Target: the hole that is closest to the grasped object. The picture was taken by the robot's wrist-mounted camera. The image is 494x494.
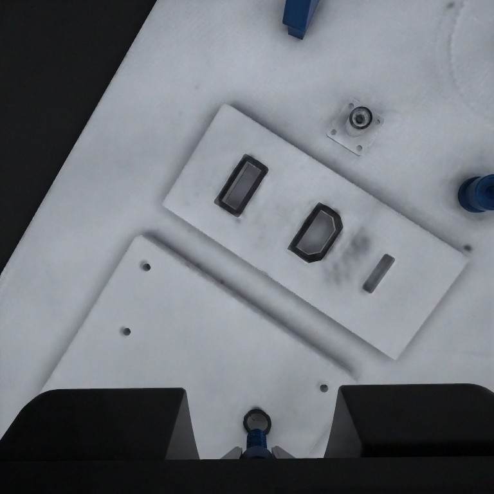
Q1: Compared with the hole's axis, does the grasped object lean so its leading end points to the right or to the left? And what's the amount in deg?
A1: 5.4° left
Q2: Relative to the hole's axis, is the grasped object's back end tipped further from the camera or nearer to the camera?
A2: nearer
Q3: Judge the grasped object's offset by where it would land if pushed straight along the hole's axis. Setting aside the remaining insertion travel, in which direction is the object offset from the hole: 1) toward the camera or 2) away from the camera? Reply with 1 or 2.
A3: 2
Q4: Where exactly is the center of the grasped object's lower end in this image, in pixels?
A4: (256, 437)
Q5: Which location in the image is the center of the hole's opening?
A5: (257, 423)
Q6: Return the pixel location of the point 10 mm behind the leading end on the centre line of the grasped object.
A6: (256, 449)
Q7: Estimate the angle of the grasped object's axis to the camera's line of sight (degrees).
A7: 24.0
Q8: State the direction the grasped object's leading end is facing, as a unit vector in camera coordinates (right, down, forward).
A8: [0.01, 0.03, 1.00]
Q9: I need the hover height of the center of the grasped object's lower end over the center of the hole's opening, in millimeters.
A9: 2.3
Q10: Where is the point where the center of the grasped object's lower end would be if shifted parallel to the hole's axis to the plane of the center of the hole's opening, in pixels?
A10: (257, 434)
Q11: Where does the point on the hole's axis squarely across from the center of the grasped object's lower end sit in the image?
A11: (256, 426)
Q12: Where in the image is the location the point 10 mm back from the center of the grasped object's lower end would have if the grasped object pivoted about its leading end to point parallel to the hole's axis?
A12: (254, 451)
